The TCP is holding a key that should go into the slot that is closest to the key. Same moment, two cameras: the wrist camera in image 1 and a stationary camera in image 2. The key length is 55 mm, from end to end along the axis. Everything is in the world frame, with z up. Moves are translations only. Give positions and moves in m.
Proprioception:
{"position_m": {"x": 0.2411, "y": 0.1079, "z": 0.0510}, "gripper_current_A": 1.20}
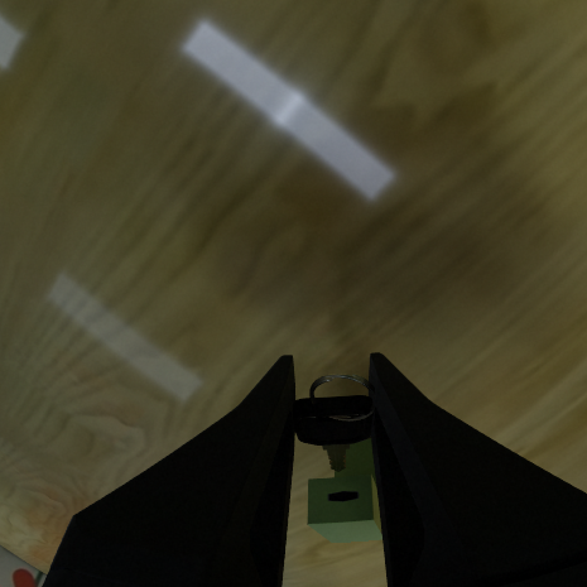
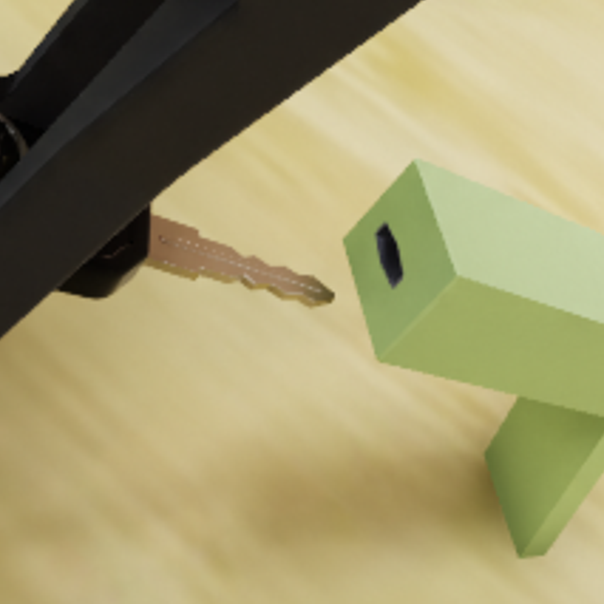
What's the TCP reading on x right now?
0.2411

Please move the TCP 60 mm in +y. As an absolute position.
{"x": 0.2411, "y": 0.1679, "z": 0.0510}

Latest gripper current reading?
1.20 A
